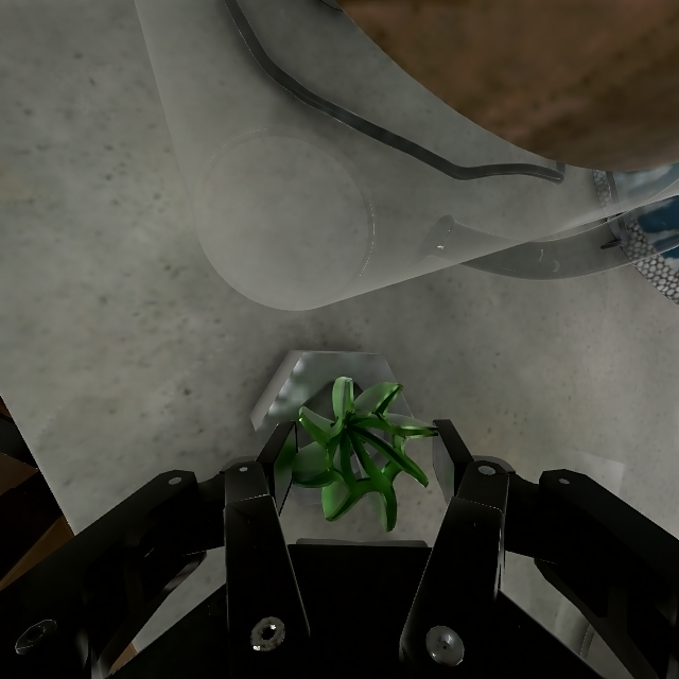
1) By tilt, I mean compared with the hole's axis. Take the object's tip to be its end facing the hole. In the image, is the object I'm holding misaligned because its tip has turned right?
Yes
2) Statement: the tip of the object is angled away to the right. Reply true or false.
true
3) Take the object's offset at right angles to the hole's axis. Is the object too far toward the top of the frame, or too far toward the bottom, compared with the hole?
Too far toward the top
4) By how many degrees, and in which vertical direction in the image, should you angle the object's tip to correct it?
2.3° up
